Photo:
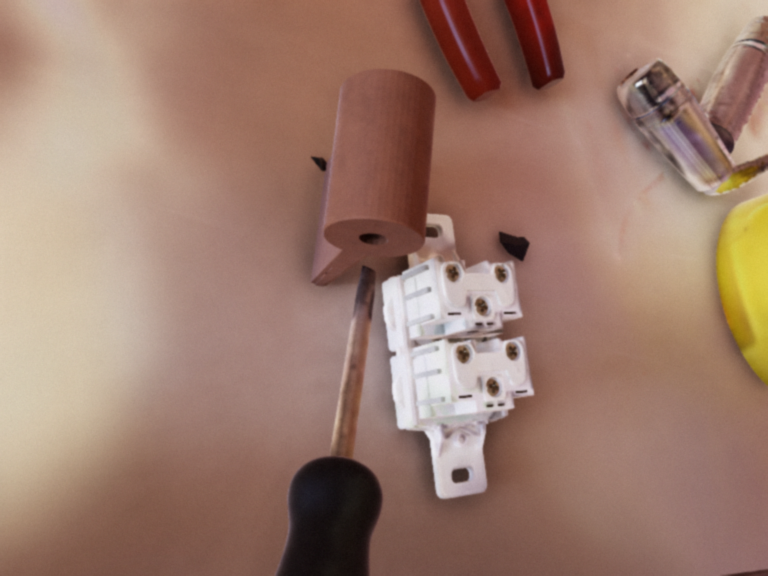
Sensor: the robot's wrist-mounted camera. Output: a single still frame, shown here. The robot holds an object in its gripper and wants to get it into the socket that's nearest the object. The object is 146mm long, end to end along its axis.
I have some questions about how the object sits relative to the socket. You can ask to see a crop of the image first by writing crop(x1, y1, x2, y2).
crop(260, 210, 480, 430)
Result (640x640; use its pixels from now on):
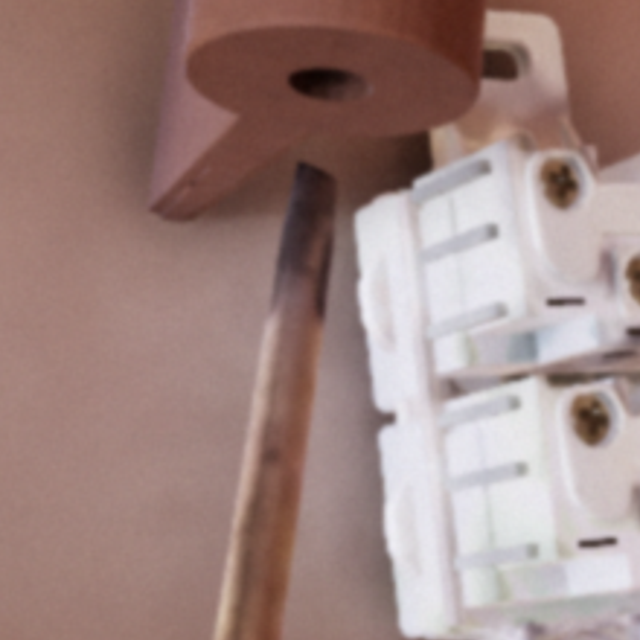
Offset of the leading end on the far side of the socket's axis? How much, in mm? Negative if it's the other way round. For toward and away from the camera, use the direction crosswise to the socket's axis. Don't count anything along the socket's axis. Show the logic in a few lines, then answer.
Leading end at (317, 171), socket at (330, 84)
Gap along the axis ≈ 8.2 mm
Pushed straight in, it lands at (326, 86)
Its miss has a component of 2.1 px away from the camera
Scale that way ≈ 4.05 px/mm
Offset = 2.1 / 4.05 = 0.5 mm
Answer: 0.5
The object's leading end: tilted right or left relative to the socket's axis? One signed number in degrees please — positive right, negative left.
2
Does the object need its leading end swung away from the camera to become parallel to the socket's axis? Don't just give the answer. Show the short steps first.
If it were straight, the object would be seen about 71° from end-on
It's seen about 40° from end-on
Its tail end leans 71 - 40 = 31° toward the camera, so its leading end points away from the camera
Answer: no
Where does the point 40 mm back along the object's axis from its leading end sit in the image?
(267, 510)
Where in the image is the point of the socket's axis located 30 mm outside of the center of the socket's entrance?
(297, 408)
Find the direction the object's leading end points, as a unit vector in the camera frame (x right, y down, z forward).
[0.08, -0.66, 0.75]
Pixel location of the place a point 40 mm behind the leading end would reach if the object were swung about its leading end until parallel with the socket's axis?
(272, 620)
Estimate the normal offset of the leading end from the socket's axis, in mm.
0.6 mm
